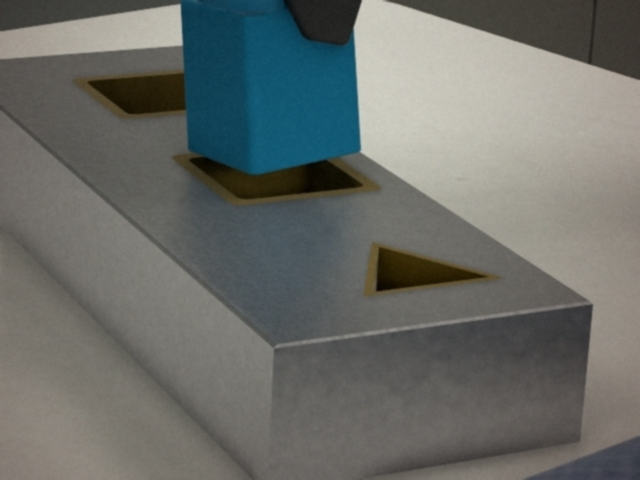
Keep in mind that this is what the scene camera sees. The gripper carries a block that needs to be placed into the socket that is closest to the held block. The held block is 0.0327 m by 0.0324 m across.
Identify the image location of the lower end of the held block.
(274, 150)
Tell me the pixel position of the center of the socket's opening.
(275, 172)
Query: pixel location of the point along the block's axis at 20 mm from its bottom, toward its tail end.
(269, 72)
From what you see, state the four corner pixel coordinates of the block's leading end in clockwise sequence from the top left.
(184, 149), (293, 126), (364, 151), (252, 176)
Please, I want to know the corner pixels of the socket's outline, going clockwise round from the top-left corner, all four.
(186, 158), (307, 146), (366, 186), (240, 200)
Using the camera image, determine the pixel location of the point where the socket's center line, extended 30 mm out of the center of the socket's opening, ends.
(280, 56)
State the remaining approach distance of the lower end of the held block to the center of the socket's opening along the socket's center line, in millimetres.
5.7 mm
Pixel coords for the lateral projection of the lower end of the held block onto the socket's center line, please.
(276, 150)
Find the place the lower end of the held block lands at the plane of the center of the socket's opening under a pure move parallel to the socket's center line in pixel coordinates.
(273, 172)
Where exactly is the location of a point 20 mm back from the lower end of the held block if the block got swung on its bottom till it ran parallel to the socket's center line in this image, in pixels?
(277, 73)
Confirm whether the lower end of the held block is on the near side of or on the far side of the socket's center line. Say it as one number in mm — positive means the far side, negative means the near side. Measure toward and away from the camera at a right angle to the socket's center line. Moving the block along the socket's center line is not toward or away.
0.0
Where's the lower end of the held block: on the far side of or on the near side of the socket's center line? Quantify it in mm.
0.0 mm
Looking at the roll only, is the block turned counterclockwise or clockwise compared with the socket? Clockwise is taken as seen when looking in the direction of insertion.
Counterclockwise
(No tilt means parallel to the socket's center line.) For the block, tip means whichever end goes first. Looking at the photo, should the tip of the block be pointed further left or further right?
It should be pointed further left.
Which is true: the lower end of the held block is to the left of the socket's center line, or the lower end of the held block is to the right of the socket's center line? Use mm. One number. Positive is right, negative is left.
-0.5
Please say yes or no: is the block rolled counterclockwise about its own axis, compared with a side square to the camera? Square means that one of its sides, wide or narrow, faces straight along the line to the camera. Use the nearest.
Yes
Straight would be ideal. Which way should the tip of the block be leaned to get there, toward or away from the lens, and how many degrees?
Away from the lens, 2°
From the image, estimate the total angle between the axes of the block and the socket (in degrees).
6 degrees
